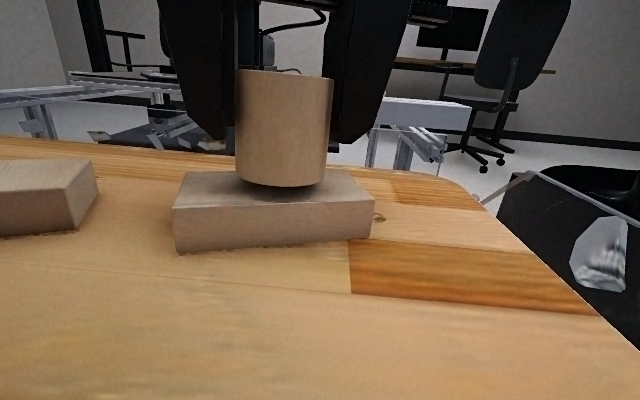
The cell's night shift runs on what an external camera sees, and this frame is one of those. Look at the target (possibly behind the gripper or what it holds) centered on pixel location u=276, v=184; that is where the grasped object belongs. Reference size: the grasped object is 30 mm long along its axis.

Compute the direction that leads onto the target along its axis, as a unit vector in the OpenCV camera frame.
[-0.08, 0.91, 0.42]
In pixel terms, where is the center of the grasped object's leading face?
(281, 172)
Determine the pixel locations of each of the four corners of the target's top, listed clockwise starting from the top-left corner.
(184, 171), (345, 169), (376, 199), (169, 208)
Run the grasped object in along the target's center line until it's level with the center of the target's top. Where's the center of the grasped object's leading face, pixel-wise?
(280, 184)
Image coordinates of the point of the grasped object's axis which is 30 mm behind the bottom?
(285, 75)
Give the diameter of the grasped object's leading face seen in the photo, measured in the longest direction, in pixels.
89 px
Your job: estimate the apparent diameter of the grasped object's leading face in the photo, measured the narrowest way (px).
25 px
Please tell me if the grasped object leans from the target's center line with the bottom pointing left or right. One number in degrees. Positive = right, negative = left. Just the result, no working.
-1
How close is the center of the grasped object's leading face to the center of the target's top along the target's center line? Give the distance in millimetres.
4 mm
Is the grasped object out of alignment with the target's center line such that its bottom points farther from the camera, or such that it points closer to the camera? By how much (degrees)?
closer, 4 deg
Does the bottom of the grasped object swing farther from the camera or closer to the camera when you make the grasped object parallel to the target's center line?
farther
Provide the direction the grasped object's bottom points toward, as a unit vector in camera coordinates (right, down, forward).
[-0.09, 0.93, 0.35]
